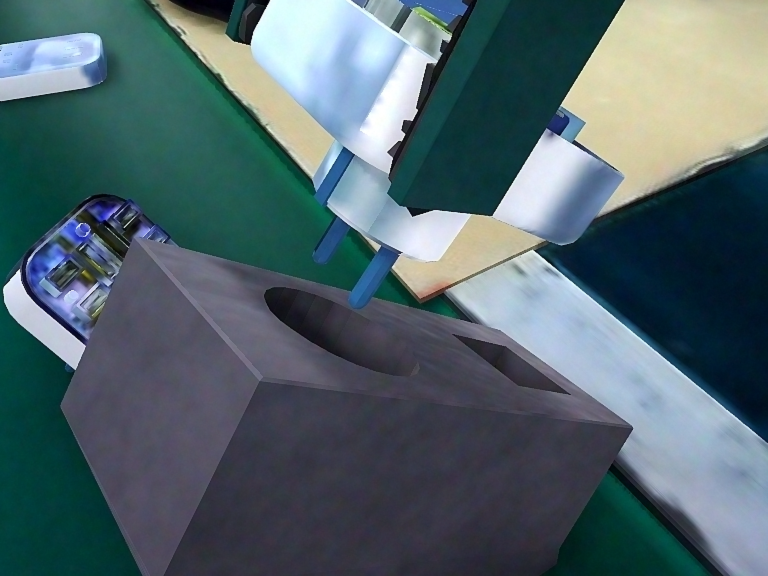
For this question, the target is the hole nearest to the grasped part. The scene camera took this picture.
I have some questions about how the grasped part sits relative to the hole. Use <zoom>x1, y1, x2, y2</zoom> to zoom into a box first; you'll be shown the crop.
<zoom>240, 140, 580, 480</zoom>
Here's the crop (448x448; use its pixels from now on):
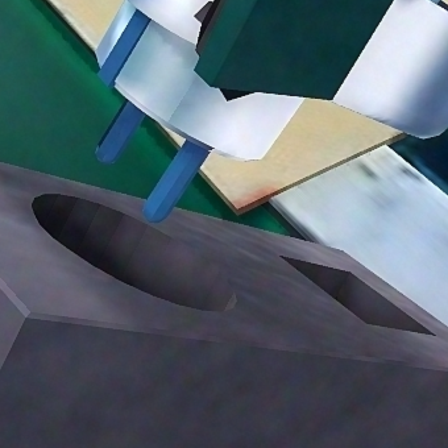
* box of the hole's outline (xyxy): [31, 194, 237, 311]
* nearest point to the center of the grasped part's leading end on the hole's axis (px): (150,220)
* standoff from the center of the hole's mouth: 5.9 mm
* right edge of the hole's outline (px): (238,301)
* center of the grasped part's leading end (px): (125,189)

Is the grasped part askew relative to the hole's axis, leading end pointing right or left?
left

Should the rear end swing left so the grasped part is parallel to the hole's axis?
yes

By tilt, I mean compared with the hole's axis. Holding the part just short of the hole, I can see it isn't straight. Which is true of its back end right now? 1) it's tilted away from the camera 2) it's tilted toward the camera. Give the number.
2

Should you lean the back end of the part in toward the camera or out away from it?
away
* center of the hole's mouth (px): (136,249)
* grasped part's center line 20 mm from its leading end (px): (181,101)
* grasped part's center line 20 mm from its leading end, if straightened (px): (172,94)

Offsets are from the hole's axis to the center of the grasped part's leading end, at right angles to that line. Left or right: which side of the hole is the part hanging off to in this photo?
left

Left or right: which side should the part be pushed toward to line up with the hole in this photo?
right
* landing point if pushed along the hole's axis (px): (111,216)
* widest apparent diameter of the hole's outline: 227 px
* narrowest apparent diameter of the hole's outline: 63 px
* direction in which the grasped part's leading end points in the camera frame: [-0.53, 0.79, 0.31]

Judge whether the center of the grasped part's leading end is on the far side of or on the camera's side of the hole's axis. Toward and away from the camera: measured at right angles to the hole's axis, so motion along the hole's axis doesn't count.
far side
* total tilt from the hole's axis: 9 degrees
